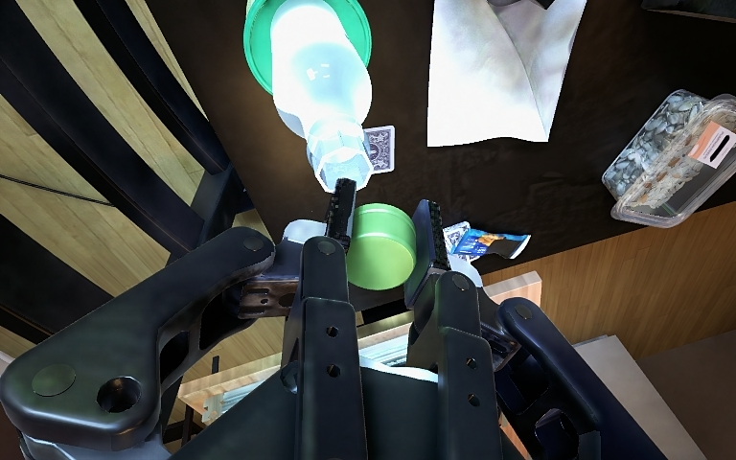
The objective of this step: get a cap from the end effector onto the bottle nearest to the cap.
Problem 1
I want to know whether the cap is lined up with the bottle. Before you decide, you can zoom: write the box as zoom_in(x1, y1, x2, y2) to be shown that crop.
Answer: zoom_in(260, 110, 460, 310)
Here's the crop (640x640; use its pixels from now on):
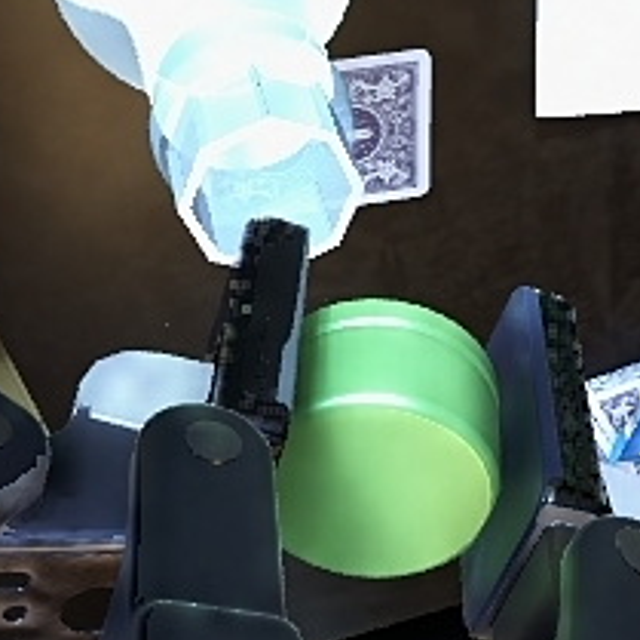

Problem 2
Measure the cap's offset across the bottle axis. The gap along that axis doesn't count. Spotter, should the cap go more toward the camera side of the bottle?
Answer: Yes

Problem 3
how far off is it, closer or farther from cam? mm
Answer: farther, 14.4 mm

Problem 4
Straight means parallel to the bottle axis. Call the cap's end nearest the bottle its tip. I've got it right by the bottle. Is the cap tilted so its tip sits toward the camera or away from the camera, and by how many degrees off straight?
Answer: Tip away from the camera, 5.6°

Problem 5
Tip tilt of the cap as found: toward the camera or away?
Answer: As found, the tip is tilted 5.6° away from the camera.

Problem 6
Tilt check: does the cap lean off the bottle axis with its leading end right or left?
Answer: Right

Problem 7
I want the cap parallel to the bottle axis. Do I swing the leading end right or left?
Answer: Left
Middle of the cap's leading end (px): (377, 395)
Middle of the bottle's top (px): (272, 198)
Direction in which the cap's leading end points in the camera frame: [0.06, -0.65, 0.76]
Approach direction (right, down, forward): [-0.20, -0.67, 0.72]
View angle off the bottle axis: 35.8°
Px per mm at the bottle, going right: 8.5
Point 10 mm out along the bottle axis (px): (286, 249)
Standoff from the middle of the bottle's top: 2.21 cm
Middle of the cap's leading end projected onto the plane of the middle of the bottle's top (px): (339, 276)
